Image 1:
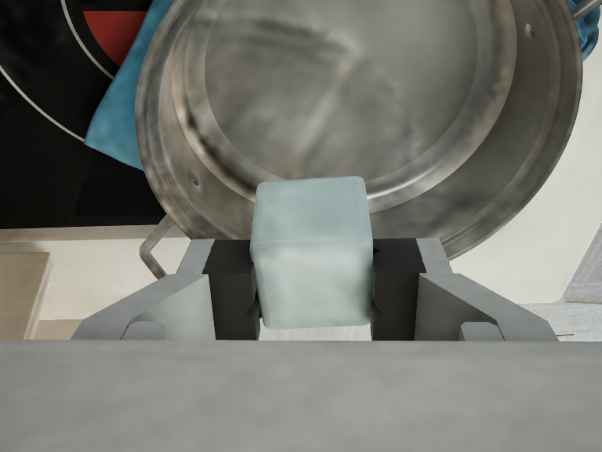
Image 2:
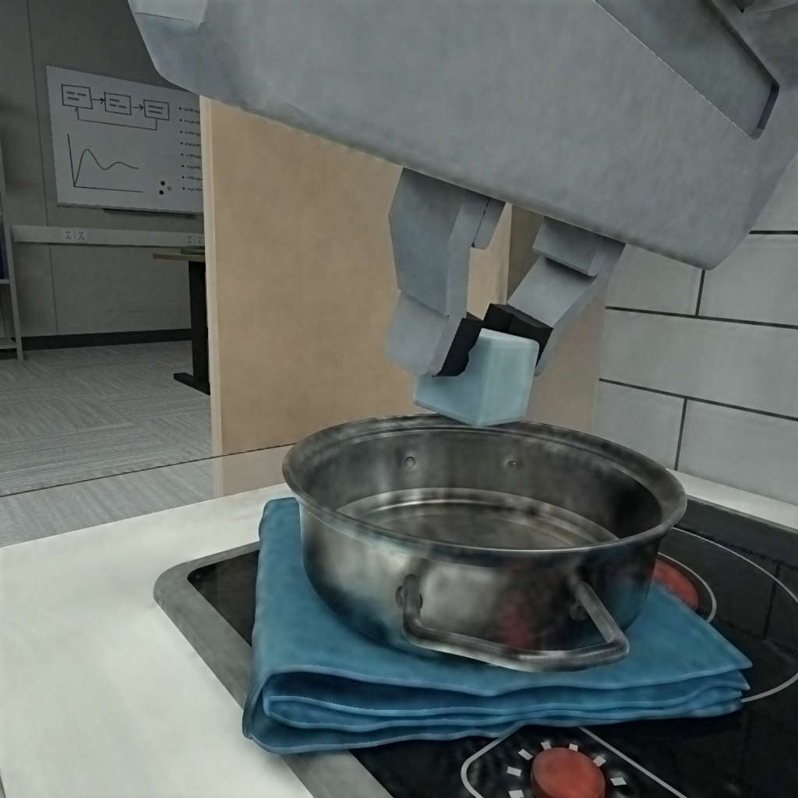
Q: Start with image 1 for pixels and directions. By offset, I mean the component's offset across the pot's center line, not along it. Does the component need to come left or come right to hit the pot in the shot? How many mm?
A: Right, 14.1 mm

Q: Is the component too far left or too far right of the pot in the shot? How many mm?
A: Left, 14.1 mm

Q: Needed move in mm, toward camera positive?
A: 11.7 mm

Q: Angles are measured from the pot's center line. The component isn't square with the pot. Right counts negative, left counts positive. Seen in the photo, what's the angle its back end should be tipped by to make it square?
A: -4°

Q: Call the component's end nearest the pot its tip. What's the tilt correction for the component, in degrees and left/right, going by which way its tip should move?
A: 4° left

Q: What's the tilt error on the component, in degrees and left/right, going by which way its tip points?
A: 4° right

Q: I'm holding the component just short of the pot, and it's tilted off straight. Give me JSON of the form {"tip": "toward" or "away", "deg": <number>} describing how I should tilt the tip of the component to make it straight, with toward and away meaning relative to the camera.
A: {"tip": "toward", "deg": 6}

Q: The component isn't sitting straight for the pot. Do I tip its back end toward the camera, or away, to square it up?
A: Away

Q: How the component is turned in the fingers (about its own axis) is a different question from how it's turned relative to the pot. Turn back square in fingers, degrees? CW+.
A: +3°

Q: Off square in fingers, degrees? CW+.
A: -3°

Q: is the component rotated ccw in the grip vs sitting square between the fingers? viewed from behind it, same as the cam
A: yes
